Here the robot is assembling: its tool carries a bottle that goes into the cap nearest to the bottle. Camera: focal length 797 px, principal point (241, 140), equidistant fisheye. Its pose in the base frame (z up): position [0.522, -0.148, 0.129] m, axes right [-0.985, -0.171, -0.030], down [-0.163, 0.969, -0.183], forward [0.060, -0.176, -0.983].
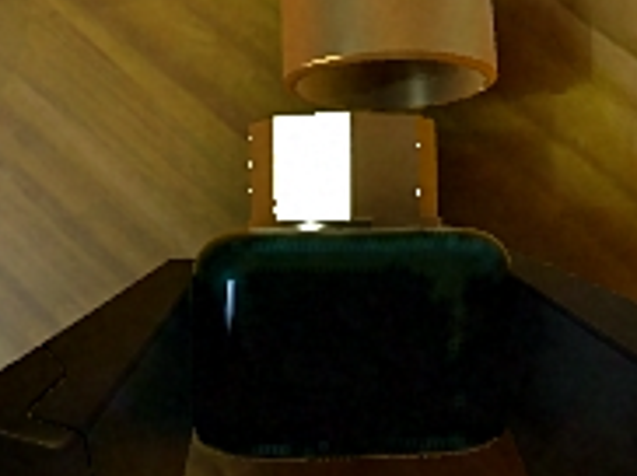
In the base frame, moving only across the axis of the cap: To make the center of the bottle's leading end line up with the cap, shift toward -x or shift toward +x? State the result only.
-x
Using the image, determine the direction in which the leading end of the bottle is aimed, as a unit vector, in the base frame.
[0.17, -0.98, 0.08]
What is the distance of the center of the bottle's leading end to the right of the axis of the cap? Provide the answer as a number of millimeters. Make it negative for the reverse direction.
-7
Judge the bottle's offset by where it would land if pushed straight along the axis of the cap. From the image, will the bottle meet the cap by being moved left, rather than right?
No
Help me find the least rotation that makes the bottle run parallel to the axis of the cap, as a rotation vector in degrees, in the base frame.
[5, 1, 0]
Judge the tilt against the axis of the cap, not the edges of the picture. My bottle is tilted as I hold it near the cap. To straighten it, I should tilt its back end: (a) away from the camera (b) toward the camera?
b
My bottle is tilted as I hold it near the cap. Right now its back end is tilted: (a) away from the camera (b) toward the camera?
a
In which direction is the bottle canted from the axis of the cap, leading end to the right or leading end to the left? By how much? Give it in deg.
0°
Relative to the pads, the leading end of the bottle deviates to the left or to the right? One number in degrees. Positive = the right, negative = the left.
+1
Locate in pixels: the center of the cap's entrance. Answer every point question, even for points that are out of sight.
(390, 86)
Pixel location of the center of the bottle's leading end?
(342, 120)
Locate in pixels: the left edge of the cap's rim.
(294, 89)
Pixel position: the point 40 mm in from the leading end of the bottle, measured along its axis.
(343, 409)
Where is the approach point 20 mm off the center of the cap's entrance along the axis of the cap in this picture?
(394, 228)
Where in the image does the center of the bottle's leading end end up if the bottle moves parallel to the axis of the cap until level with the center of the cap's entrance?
(341, 83)
